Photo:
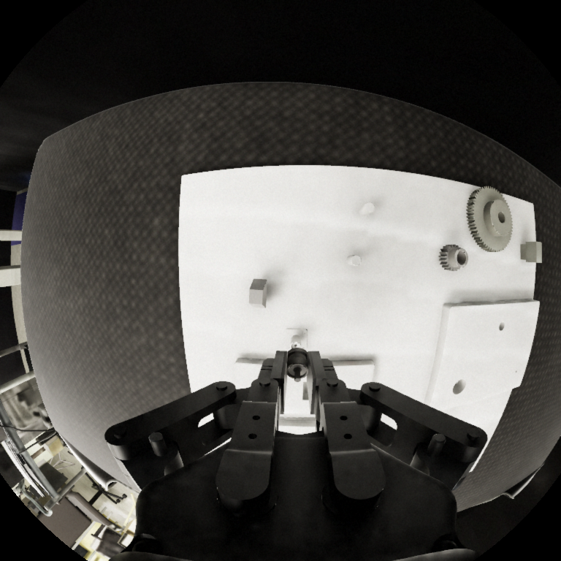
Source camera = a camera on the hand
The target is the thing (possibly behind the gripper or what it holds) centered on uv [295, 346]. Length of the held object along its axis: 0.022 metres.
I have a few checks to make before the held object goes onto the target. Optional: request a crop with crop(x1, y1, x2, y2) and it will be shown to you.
crop(250, 310, 350, 410)
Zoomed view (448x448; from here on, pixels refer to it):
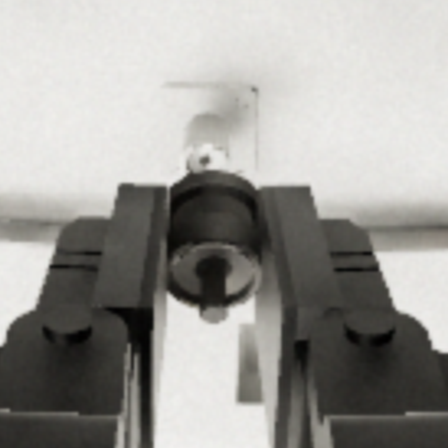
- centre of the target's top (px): (205, 164)
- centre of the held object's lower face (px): (212, 207)
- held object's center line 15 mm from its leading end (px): (212, 278)
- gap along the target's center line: 23.7 mm
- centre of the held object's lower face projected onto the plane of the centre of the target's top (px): (215, 149)
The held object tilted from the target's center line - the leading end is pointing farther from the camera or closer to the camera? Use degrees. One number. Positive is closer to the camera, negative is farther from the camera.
15.6
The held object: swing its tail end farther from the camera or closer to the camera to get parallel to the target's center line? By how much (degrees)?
15.6° closer
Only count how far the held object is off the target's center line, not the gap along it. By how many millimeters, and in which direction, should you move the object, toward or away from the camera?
2.9 mm away from the camera
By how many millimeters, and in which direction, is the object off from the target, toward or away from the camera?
2.9 mm toward the camera
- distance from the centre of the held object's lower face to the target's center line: 3.3 mm
